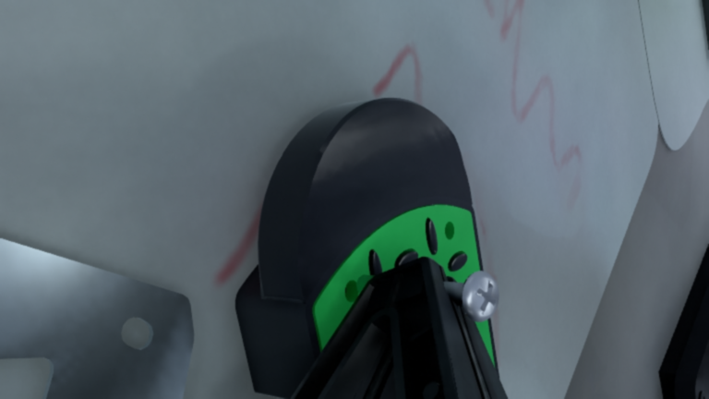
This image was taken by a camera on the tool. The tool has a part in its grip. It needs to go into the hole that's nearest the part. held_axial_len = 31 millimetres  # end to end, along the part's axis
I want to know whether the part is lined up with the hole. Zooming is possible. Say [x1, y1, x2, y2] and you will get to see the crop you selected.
[310, 159, 550, 399]
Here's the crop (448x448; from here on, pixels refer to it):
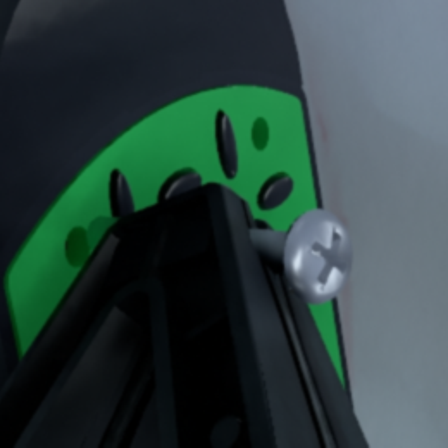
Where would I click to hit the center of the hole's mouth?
x=77, y=247
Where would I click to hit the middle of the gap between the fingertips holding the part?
x=195, y=239
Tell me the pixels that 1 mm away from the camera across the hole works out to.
6.0
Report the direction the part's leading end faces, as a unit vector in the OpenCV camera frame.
[-0.60, 0.04, 0.80]
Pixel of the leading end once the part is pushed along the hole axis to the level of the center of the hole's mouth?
x=73, y=232
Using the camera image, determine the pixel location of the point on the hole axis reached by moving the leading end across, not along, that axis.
x=105, y=249
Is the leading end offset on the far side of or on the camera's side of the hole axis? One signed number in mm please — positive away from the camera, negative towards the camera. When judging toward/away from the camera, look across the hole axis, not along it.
-0.9
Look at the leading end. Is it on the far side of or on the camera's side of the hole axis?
camera's side
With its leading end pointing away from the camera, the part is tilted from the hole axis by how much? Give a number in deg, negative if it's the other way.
15
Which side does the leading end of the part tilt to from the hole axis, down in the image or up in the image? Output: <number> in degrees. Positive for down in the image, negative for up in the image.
-1
